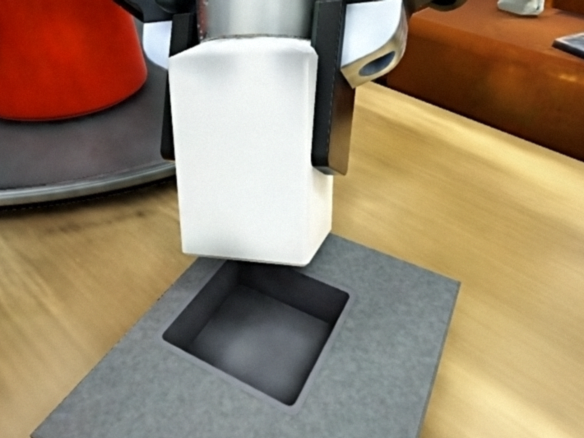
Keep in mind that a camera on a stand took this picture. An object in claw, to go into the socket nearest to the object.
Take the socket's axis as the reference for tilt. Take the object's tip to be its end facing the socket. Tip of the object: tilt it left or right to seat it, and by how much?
Left by 3°

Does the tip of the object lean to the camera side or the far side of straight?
It leans to the camera side, by 27°.

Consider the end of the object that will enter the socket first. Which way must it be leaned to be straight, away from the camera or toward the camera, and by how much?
Away from the camera, 27°

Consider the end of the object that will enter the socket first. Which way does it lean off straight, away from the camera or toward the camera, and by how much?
Toward the camera, 27°

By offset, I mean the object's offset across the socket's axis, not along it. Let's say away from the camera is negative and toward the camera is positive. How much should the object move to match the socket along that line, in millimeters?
+15.4 mm

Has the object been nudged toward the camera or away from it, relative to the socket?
Away from it
